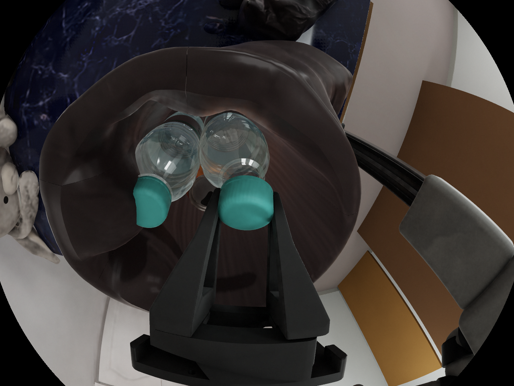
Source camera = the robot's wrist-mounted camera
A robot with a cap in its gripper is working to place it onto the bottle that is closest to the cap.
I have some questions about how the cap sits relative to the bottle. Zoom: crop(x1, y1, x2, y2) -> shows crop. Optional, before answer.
crop(170, 110, 290, 230)
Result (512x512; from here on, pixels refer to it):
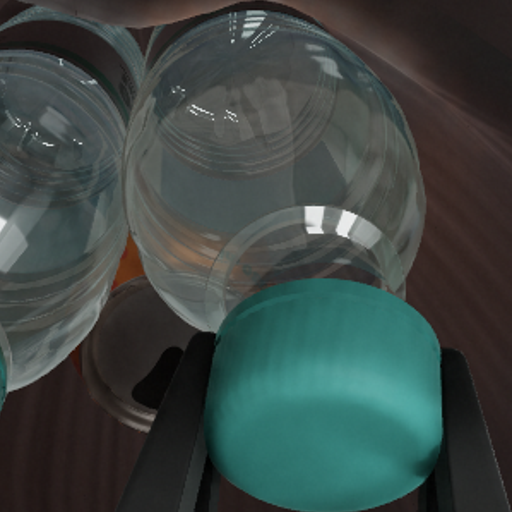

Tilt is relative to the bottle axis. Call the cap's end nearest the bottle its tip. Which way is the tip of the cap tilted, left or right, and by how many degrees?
Right, 16 degrees

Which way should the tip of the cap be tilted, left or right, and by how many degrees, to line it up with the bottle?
Left, 16 degrees

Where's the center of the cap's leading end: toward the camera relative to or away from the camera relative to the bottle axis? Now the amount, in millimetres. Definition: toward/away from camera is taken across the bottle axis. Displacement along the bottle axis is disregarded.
0.3 mm toward

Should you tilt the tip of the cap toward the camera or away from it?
away

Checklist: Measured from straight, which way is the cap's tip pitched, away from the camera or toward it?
The tip is pitched 13° toward the camera.
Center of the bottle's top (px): (307, 302)
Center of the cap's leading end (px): (327, 359)
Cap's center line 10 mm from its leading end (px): (323, 417)
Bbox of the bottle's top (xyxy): [204, 206, 406, 386]
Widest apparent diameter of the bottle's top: 204 px
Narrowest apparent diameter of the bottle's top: 177 px
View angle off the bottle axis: 30°
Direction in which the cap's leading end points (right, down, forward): [0.01, -0.76, 0.65]
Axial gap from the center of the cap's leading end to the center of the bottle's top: 17.1 mm
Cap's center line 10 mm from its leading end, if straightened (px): (340, 401)
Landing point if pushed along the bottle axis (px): (308, 300)
